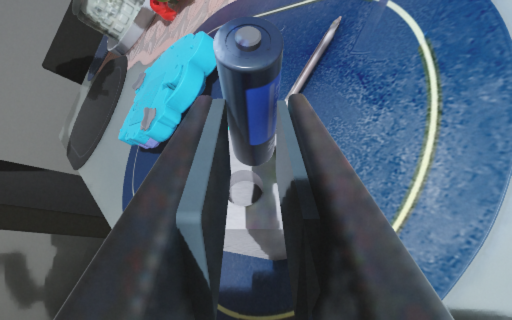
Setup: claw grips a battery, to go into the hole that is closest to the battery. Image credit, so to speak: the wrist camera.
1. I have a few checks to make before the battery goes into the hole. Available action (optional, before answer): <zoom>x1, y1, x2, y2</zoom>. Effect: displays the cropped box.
<zoom>140, 10, 370, 240</zoom>
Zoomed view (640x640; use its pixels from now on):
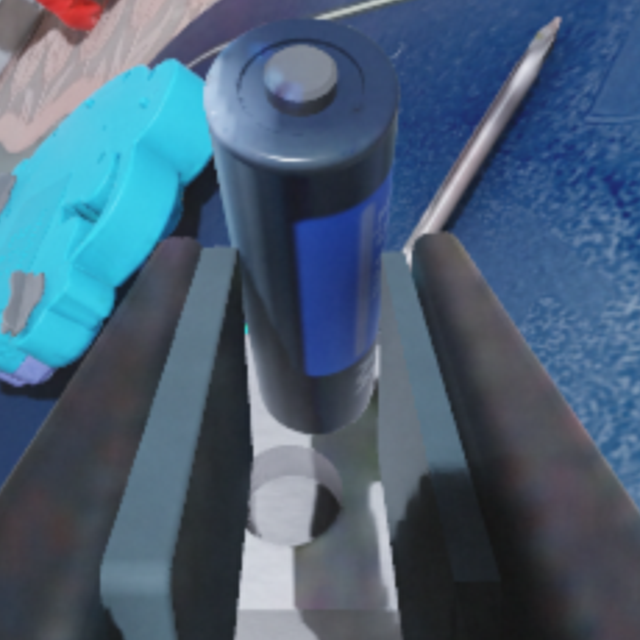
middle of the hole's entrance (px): (288, 494)
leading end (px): (316, 384)
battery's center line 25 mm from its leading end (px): (310, 272)
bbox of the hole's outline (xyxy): [233, 445, 343, 545]
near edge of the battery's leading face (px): (322, 437)
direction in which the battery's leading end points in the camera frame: [0.02, 0.40, 0.92]
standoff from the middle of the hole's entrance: 33.0 mm
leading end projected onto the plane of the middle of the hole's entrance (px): (322, 493)

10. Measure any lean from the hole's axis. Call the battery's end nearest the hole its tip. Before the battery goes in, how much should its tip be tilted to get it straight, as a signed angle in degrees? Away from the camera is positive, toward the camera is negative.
-5.5°

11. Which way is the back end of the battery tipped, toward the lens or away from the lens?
Toward the lens
